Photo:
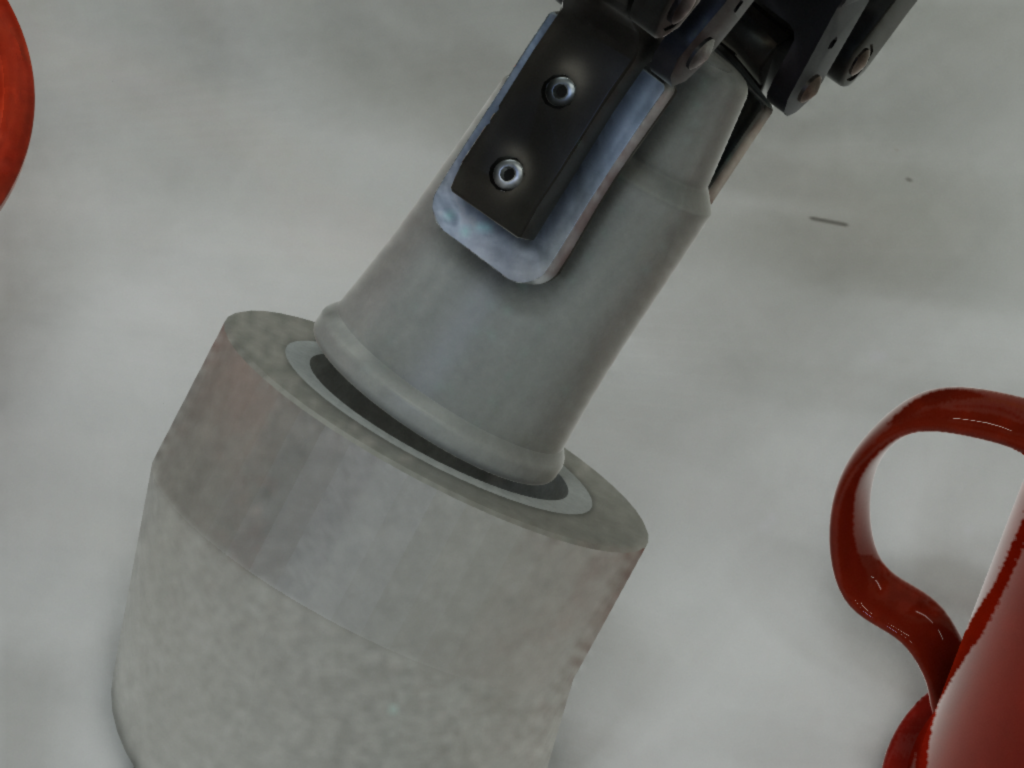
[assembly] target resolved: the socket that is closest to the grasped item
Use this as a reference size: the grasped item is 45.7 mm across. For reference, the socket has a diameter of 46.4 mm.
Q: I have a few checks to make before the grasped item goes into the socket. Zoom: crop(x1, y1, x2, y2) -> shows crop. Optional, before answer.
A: crop(150, 70, 680, 600)
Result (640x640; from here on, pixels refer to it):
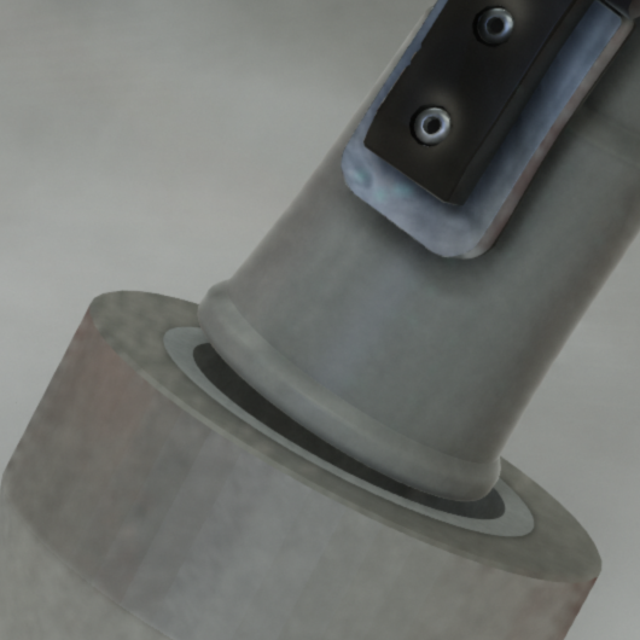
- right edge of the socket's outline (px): (506, 513)
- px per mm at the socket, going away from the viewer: 1.6
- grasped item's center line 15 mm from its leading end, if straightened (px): (391, 306)
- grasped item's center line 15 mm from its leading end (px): (401, 312)
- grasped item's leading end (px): (339, 405)
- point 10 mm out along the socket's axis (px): (384, 364)
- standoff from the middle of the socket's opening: 2 mm
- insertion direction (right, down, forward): [-0.46, 0.87, 0.19]
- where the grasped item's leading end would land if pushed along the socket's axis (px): (331, 420)
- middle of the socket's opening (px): (349, 430)
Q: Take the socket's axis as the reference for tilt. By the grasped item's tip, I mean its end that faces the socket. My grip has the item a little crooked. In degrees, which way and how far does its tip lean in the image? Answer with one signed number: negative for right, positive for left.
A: 6°
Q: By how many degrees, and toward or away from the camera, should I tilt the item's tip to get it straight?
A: 2 degrees, toward the camera.
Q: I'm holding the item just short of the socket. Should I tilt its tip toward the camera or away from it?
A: Toward the camera.
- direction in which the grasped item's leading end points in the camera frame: [-0.55, 0.81, 0.22]
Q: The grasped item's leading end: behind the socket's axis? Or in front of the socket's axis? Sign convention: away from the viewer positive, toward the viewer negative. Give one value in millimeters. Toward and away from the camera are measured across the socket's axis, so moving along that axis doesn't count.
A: 0
